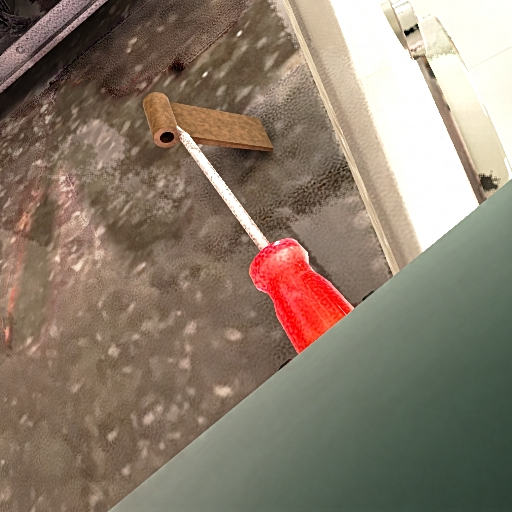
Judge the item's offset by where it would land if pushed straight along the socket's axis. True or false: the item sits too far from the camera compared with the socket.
False
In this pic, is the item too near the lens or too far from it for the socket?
Too near
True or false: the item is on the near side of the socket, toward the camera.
True
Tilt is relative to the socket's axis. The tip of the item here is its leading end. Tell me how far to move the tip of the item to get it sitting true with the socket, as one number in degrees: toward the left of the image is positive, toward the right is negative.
-12°
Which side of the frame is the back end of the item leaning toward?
Right
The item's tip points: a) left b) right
a
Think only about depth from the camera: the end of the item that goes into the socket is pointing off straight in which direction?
Away from the camera
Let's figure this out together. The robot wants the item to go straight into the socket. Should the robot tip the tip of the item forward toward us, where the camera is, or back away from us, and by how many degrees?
Forward toward us, 3 degrees.
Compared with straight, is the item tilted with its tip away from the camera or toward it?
It's tilted with its tip away from the camera.
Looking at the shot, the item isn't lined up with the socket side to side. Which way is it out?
Right
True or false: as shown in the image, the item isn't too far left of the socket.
True
